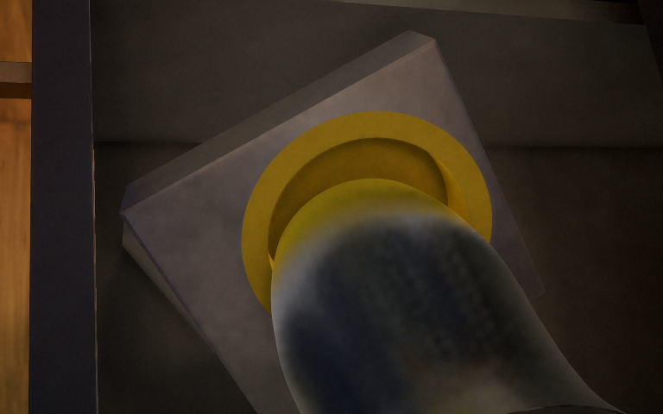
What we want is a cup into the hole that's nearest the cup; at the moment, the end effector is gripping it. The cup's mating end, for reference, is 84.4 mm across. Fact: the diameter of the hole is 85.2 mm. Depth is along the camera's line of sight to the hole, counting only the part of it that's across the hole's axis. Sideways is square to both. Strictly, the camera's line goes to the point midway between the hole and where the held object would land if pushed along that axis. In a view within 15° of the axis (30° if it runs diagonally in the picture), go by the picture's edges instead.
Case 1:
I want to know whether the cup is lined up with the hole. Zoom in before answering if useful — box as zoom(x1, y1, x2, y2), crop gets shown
zoom(140, 14, 540, 414)
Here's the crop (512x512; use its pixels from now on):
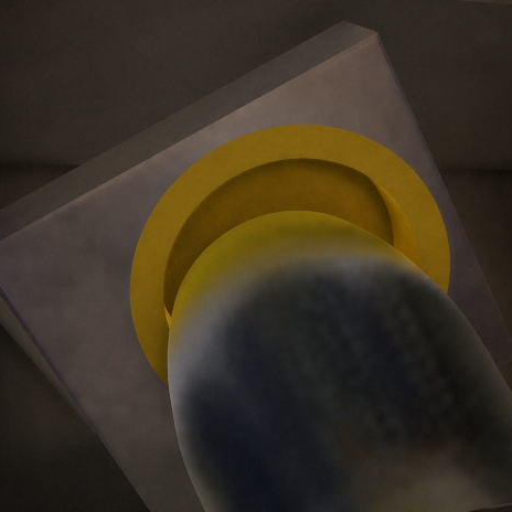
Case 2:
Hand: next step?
Move the cup 8 mm right and 10 mm towards the camera. Then push it straight in.
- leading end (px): (289, 324)
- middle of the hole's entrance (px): (294, 286)
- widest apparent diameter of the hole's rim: 263 px
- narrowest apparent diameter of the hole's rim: 237 px
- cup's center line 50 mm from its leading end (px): (328, 397)
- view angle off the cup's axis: 27°
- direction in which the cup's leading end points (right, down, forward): [-0.17, -0.32, 0.93]
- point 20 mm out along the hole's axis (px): (309, 310)
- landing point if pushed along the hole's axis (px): (288, 322)
